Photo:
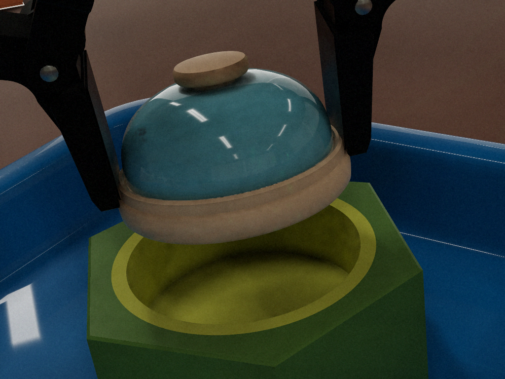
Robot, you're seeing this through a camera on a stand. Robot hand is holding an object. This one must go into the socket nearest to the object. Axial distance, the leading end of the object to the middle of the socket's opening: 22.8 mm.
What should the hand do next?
Tilt the object's rear end 2 deg to the right and 6 deg toward the viewer, pivoting on its lower end. Shift the object 0.0042 m away from the viewer. Then push it straight in.
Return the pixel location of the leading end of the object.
(236, 191)
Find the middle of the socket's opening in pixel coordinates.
(242, 251)
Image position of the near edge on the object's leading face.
(244, 241)
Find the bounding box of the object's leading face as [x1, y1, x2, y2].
[122, 148, 351, 246]
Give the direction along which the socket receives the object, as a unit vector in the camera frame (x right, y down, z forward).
[0.13, 0.87, 0.47]
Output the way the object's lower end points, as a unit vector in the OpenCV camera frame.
[0.18, 0.91, 0.38]
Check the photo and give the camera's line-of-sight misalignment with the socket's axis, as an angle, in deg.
58
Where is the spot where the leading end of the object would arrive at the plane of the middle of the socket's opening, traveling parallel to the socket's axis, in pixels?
(247, 258)
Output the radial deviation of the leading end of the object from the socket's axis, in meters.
0.0044
